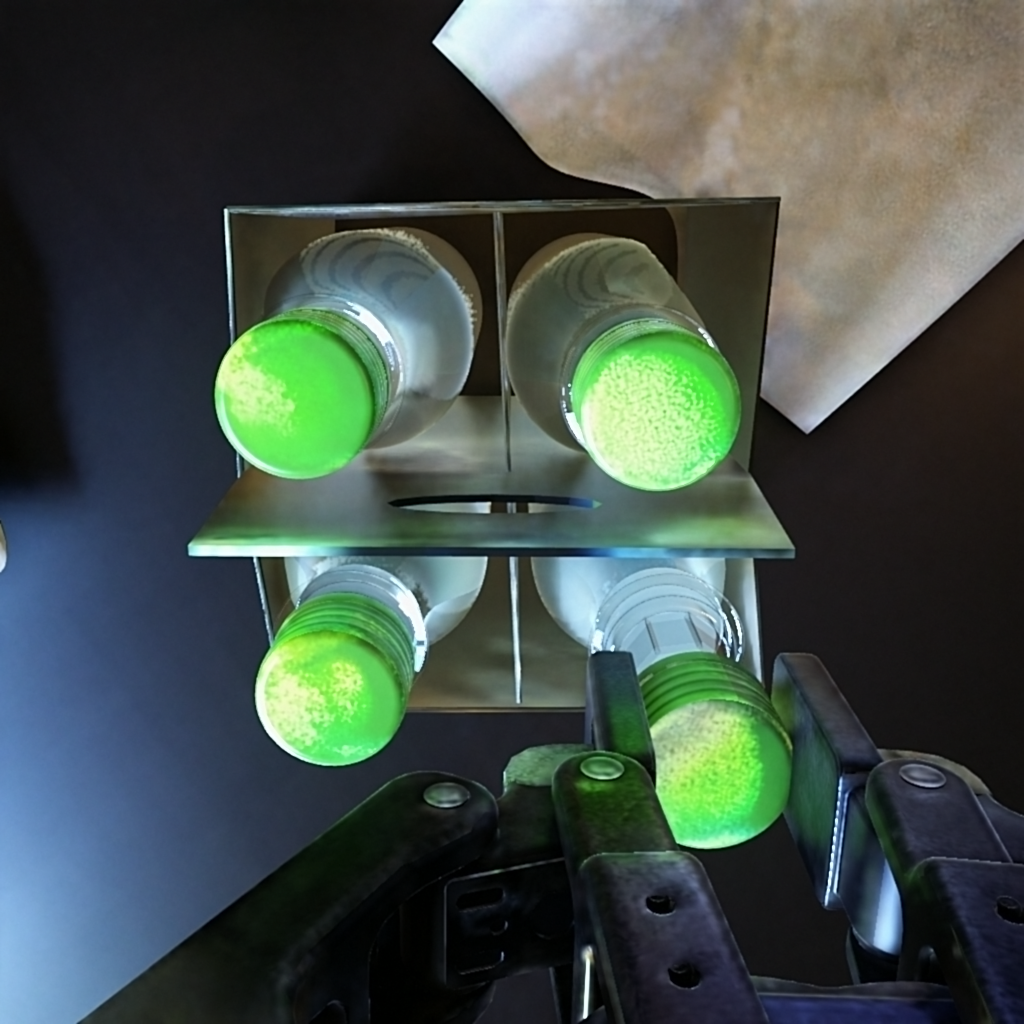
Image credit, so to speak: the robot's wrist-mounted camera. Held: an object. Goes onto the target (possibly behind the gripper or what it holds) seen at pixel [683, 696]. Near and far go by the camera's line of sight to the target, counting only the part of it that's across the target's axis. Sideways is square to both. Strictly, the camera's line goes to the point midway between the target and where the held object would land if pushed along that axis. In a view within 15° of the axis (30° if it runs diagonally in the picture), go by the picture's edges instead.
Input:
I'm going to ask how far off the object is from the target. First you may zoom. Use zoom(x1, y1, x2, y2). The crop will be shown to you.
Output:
zoom(580, 560, 840, 820)
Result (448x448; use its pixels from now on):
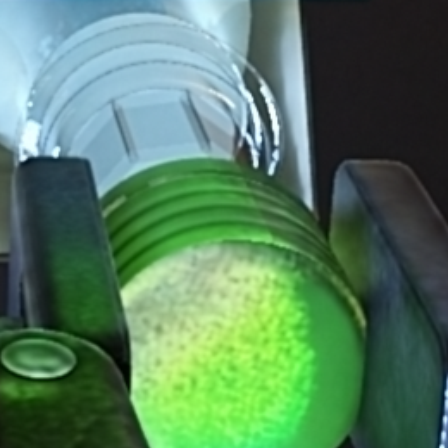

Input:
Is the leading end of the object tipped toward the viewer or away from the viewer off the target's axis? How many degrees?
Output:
0 deg

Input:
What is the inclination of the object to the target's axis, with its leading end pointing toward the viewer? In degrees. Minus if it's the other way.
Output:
0

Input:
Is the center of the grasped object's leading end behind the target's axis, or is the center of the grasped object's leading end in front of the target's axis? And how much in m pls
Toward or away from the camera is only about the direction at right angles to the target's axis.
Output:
0.0020 m behind

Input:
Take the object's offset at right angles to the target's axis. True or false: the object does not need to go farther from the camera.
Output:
True

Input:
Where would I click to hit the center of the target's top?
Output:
(179, 235)

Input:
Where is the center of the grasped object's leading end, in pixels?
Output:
(194, 279)

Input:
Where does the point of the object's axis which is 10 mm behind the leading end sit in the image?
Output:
(214, 331)

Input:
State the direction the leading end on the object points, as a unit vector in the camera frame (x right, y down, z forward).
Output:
[-0.01, -0.27, 0.96]

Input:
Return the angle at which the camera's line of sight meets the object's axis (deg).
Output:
29

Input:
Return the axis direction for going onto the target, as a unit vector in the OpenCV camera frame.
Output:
[0.00, -0.28, 0.96]

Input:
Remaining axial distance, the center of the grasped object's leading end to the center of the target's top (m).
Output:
0.0056 m

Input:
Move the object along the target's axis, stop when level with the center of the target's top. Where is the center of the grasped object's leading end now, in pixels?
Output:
(184, 252)
